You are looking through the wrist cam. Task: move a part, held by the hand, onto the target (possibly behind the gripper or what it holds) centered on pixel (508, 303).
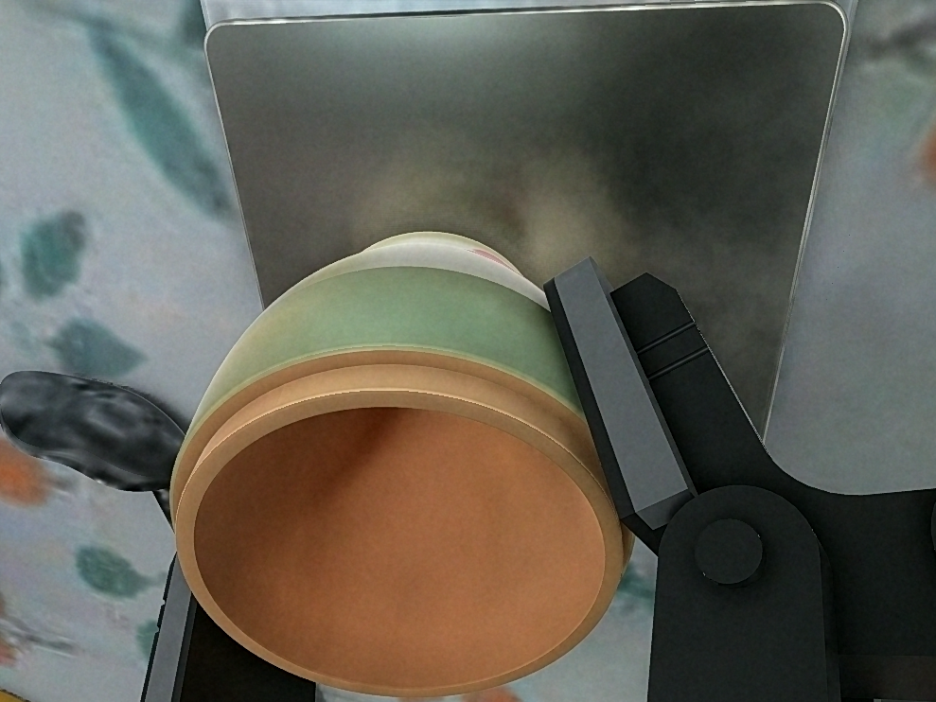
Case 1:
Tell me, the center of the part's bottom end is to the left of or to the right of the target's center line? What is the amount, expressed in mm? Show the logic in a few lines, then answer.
Leading end at [433, 332], target at [508, 303]
Gap along the axis ≈ 5.8 mm
Pushed straight on, it lands at [439, 318]
Its miss has a component of 59.3 px to the left
Scale that way ≈ 5.25 px/mm
Offset = 59.3 / 5.25 = 11.3 mm
So: 11.3 mm left

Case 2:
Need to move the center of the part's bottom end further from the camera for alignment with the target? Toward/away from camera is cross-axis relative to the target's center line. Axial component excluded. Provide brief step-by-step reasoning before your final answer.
Leading end at [433, 332], target at [508, 303]
Gap along the axis ≈ 5.8 mm
Pushed straight on, it lands at [439, 318]
Its miss has a component of 38.7 px further from the camera
Scale that way ≈ 4.65 px/mm
Offset = 38.7 / 4.65 = 8.3 mm
So: no

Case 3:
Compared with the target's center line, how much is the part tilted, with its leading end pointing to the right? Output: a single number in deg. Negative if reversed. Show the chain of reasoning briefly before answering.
Leading end at [433, 332]
50 mm back along its center line: [406, 534]
If it were straight, that would be at [346, 521]
The difference has a component of 60.9 px to the right
At about 8.16 px/mm, that's 60.9 / 8.16 = 7.5 mm
Its rear end leans asin(7.5 / 50) = 9° that way, so its leading end points to the left
So: -9
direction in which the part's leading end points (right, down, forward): [0.00, -0.54, 0.84]
